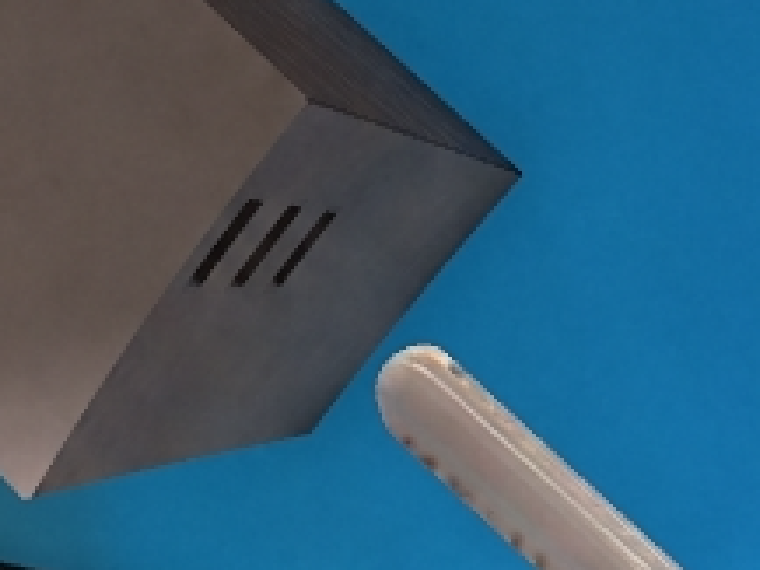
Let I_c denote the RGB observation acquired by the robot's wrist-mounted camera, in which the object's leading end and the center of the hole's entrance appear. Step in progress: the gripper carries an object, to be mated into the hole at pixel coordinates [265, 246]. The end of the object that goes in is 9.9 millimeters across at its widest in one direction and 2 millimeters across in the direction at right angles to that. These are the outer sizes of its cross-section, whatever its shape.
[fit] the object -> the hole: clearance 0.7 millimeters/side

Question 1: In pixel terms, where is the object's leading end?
(388, 361)

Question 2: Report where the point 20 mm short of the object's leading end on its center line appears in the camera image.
(525, 488)

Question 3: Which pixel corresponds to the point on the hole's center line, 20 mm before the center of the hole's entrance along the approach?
(383, 361)

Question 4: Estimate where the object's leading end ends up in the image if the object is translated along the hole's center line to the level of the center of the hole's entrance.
(248, 226)

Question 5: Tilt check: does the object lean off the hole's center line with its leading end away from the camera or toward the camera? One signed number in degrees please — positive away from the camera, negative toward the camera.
0

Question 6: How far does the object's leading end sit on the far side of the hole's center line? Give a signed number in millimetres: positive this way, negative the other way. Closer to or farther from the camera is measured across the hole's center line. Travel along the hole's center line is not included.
-7.6

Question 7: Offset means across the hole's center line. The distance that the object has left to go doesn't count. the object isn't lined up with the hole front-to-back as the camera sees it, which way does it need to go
back, away from the camera

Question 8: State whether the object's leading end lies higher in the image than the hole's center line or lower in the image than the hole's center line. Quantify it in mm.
Higher, 0.3 mm

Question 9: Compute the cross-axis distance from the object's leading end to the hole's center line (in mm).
7.6 mm
